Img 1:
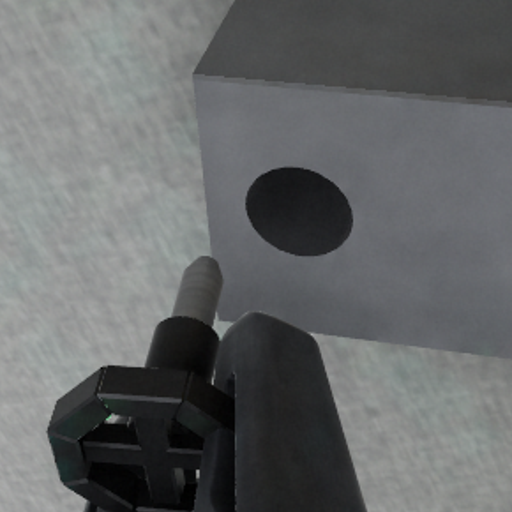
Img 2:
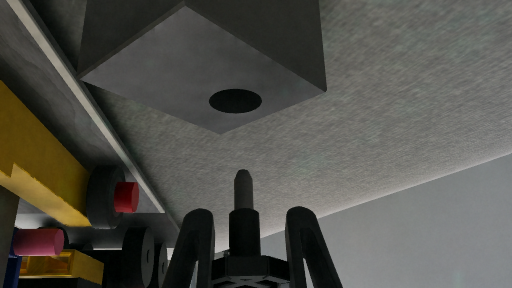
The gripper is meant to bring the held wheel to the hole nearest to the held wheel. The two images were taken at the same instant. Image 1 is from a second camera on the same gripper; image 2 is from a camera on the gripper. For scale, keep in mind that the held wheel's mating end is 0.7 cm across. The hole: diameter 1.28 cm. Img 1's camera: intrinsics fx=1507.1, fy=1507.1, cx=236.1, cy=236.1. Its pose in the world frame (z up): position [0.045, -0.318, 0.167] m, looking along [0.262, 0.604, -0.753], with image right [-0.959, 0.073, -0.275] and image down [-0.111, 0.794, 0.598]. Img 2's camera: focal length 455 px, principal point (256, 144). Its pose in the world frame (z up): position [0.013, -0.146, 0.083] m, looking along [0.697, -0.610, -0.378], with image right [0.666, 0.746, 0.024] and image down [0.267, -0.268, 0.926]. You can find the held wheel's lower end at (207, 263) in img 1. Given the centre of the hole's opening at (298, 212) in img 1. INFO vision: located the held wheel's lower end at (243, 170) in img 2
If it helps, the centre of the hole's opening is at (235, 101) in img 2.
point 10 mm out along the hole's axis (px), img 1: (276, 265)
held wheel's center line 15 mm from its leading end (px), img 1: (180, 366)
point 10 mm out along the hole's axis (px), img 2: (235, 139)
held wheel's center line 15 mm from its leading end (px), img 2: (244, 230)
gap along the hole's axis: 15.3 mm
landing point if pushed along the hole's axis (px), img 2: (242, 114)
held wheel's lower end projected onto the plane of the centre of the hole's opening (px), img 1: (245, 182)
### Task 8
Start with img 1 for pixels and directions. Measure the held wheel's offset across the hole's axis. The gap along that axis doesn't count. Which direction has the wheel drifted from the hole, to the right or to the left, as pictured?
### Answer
It has drifted to the left.
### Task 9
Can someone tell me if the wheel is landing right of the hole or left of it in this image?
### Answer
It's landing left of it.
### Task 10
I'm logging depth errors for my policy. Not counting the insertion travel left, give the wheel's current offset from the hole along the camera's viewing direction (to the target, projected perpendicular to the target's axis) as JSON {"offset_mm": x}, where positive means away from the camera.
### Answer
{"offset_mm": -0.9}
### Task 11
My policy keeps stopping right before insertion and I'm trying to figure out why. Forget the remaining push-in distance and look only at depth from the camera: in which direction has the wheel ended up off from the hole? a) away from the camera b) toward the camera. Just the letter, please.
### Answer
b
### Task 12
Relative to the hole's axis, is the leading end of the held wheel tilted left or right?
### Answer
left
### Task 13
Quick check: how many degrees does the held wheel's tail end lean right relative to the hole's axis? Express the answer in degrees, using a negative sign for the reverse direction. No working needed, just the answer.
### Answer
8
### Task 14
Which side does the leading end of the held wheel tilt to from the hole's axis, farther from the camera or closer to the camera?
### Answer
closer
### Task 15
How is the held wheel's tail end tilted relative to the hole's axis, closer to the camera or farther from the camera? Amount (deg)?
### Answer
3 degrees farther
